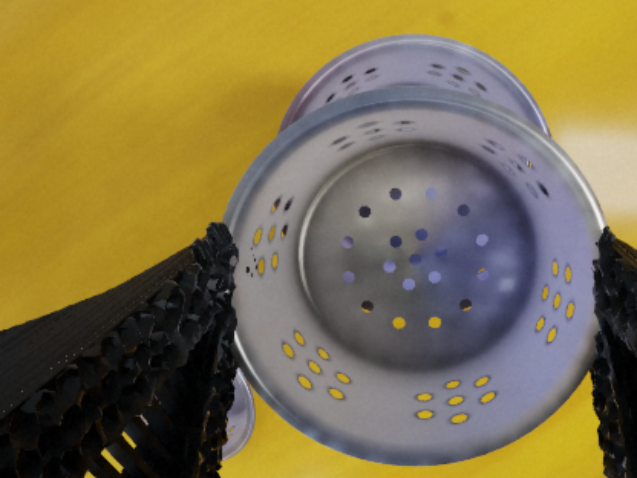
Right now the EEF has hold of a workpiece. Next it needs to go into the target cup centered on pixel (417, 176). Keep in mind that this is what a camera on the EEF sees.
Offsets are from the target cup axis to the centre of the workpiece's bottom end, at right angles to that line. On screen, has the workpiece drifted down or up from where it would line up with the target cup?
Down
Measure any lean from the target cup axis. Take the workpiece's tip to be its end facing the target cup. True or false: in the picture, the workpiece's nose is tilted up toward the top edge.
False
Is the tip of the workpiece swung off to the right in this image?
Yes.
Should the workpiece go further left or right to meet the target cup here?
right
